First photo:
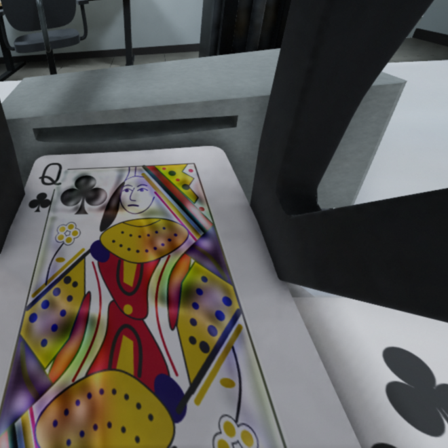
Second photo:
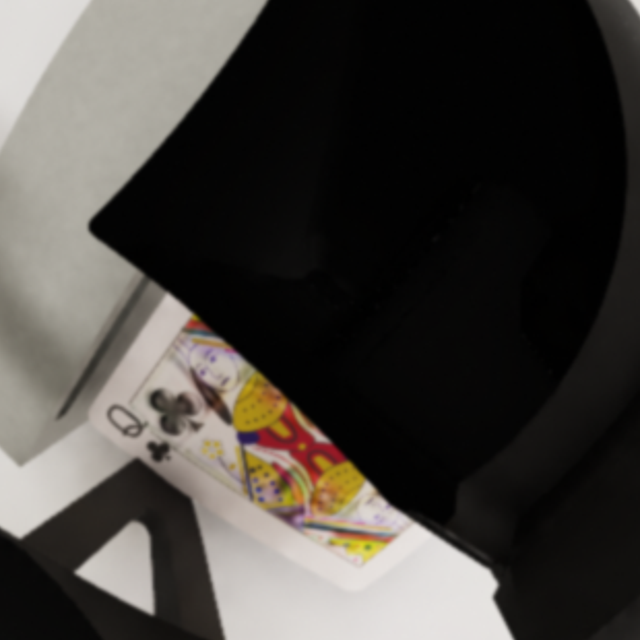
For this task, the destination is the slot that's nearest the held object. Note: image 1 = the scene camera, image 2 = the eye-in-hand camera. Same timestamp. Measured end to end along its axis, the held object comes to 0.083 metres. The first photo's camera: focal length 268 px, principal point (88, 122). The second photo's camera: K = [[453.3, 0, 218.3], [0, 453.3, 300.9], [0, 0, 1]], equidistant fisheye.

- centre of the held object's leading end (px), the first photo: (124, 151)
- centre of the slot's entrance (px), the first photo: (130, 131)
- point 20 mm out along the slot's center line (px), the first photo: (134, 174)
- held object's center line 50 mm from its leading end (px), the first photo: (130, 376)
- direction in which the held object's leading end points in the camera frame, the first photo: [0.09, -0.58, 0.81]
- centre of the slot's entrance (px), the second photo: (125, 312)
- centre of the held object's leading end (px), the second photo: (142, 328)
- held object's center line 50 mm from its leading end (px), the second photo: (331, 465)
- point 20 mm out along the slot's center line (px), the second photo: (205, 377)
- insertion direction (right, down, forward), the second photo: [-0.79, -0.60, 0.13]
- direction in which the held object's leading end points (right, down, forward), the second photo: [-0.80, -0.60, 0.01]
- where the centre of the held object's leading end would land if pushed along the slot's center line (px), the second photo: (130, 318)
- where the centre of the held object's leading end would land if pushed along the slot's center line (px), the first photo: (123, 144)
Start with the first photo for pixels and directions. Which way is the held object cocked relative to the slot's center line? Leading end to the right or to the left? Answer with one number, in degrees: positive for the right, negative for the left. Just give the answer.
1
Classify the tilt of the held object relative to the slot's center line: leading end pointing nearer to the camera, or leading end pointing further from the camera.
nearer
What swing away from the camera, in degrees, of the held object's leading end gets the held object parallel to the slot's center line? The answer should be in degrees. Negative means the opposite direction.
7
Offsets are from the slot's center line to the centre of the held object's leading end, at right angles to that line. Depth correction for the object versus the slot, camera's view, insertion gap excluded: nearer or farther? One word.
nearer
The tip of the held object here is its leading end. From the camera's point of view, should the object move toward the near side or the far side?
Toward the near side.
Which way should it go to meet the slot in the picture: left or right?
Right
